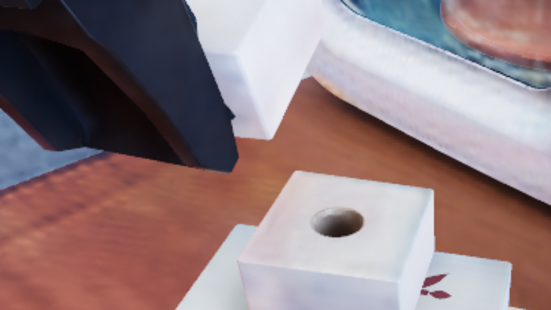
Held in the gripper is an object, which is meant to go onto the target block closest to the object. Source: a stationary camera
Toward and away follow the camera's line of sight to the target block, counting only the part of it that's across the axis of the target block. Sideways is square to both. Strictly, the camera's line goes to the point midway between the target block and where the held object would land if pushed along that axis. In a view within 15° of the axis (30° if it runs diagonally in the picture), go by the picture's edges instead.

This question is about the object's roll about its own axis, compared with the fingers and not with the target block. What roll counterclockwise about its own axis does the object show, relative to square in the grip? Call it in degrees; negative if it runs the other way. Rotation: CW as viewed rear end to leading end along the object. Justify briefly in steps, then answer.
Across its leading end, its midline runs from x=126, y=61 to x=302, y=78
Square in the fingers, that would run from x=126, y=61 to x=302, y=78
So it's rolled about 0°
=> 0

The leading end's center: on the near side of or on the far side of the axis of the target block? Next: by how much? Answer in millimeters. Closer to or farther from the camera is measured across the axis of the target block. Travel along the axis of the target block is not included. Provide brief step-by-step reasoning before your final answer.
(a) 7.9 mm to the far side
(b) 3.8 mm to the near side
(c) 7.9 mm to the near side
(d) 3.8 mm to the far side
Leading end at x=214, y=69, target block at x=343, y=221
Gap along the axis ≈ 27.1 mm
Pushed straight on, it lands at x=245, y=207
Its miss has a component of 24.3 px to the far side
Scale that way ≈ 3.06 px/mm
Offset = 24.3 / 3.06 = 7.9 mm
=> a

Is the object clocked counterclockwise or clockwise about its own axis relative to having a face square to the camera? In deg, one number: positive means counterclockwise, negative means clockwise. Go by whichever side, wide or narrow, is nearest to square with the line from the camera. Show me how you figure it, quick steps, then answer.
Across its leading end, its midline runs from x=126, y=61 to x=302, y=78
Square to the camera, that would run from x=119, y=94 to x=302, y=46
So it's rolled about 34° clockwise
=> -34

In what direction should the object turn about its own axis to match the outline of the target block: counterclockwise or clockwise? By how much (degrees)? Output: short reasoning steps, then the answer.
Across its leading end, its midline runs from x=126, y=61 to x=302, y=78
Matched to the target block, that would run from x=126, y=61 to x=302, y=77
So it's rolled about 1° clockwise
=> Counterclockwise, 1 degree

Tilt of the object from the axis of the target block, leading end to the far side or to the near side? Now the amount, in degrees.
Far side, 10 degrees

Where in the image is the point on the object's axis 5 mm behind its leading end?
x=203, y=43

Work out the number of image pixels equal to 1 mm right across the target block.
5.5

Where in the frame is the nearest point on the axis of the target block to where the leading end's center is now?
x=327, y=86
